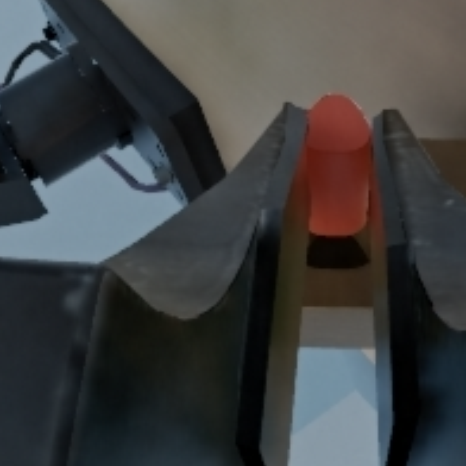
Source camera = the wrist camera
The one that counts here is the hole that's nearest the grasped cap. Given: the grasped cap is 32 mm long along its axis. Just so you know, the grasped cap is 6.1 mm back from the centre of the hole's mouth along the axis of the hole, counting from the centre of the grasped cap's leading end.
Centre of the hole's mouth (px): (334, 233)
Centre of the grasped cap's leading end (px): (334, 210)
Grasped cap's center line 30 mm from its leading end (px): (335, 131)
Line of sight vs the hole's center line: 25°
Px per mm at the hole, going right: 5.0
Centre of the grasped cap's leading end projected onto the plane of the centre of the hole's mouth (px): (334, 223)
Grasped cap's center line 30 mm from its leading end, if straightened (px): (333, 130)
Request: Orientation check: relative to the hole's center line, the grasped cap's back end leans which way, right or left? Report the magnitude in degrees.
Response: 0°
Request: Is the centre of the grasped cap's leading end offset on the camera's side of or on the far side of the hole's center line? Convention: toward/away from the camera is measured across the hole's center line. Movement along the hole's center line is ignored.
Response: Far side
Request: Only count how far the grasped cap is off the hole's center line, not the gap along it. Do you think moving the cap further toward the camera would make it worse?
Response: No
